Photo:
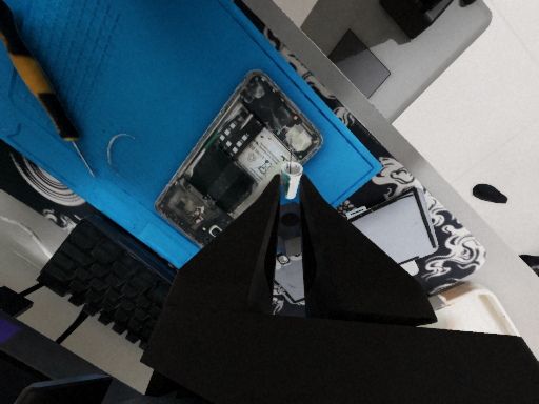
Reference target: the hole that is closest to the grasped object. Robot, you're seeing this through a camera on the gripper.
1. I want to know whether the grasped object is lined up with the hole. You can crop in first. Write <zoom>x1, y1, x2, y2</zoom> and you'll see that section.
<zoom>240, 120, 360, 240</zoom>
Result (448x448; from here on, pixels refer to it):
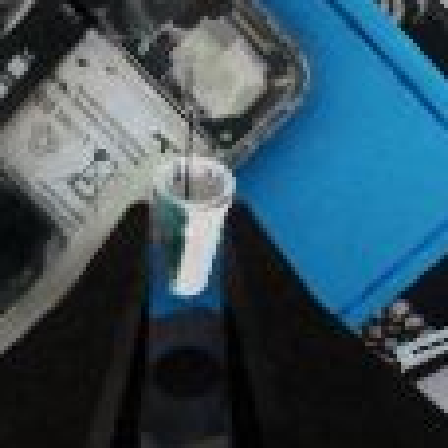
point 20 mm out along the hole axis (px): [182, 299]
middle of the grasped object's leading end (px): [184, 281]

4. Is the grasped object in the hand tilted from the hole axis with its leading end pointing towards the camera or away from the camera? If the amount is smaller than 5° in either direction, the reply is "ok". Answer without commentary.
ok
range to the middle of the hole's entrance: 12.1 cm
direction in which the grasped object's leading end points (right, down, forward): [0.03, 0.64, 0.76]
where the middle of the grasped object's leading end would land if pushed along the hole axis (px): [188, 345]
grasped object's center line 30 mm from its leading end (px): [197, 132]

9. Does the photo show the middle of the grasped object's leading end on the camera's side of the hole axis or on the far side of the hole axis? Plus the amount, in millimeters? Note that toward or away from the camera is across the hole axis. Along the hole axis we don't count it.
far side, 6 mm

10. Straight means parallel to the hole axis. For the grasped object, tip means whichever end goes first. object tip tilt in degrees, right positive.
-5

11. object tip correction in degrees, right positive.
5
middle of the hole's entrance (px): [186, 371]
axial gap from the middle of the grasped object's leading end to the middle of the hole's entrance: 18 mm
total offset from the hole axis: 6 mm
